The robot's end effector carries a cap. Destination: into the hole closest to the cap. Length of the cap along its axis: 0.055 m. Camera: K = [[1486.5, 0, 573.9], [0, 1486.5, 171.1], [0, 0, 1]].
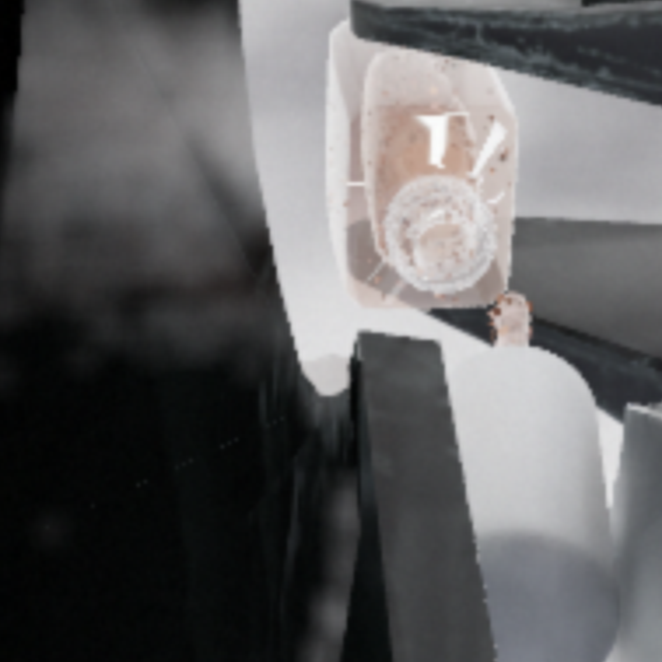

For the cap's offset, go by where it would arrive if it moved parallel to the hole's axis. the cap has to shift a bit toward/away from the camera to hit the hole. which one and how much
toward, 3.9 mm
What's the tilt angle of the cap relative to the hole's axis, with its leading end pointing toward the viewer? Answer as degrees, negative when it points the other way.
-4
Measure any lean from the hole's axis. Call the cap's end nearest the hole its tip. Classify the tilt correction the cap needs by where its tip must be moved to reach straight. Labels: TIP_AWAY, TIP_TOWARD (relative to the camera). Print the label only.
TIP_TOWARD
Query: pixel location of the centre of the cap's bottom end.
(510,307)
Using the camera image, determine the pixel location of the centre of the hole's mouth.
(445,250)
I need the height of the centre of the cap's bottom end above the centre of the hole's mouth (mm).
10.2
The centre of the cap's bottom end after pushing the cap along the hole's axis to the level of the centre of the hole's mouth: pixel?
(495,267)
